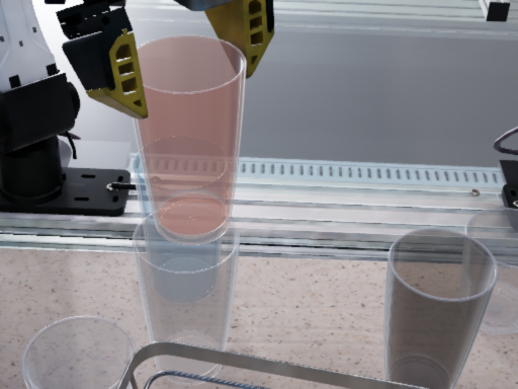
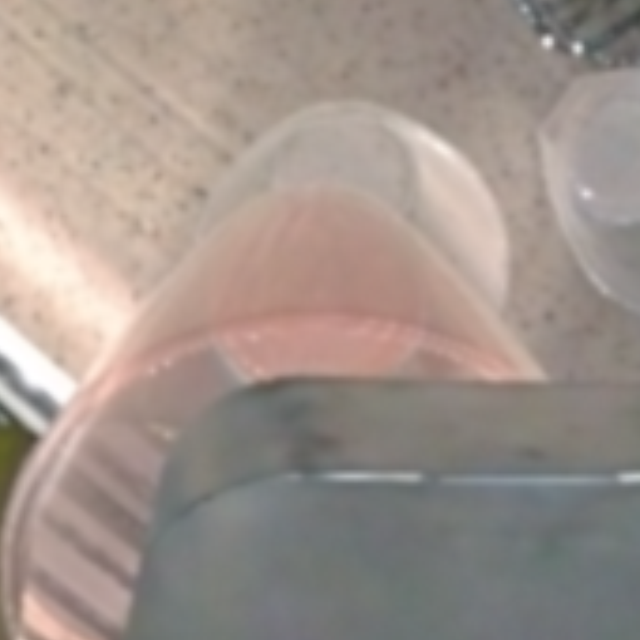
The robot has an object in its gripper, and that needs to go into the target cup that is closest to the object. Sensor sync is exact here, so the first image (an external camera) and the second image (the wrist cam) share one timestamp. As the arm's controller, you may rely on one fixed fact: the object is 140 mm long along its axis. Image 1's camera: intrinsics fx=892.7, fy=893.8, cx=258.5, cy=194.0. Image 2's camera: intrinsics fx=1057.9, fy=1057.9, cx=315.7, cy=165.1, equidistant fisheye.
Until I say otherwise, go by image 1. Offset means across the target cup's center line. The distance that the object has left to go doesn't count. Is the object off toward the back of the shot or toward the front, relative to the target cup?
Toward the back
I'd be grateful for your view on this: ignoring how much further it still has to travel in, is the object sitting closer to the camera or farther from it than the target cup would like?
farther
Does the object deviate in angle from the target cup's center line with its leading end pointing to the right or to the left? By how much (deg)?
1° right
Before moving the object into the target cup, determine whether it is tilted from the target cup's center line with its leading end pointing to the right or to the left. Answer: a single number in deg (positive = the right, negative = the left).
1
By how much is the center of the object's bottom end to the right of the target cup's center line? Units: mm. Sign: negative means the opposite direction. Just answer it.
5.2
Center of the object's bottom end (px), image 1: (192, 221)
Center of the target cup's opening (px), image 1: (186, 237)
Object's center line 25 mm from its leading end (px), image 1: (191, 196)
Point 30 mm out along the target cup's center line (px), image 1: (185, 206)
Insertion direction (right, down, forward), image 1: [-0.03, 0.79, 0.61]
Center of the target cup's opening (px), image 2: (351, 272)
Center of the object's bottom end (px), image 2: (315, 294)
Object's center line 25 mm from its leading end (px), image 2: (315, 327)
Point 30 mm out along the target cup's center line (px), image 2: (353, 306)
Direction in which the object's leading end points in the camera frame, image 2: [0.00, -0.18, 0.98]
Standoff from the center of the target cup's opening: 8.6 mm
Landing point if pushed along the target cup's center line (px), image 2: (315, 285)
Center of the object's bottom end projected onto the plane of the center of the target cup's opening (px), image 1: (192, 230)
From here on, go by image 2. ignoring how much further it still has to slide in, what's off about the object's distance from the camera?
it's too far
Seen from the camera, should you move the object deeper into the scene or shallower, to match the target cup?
Shallower
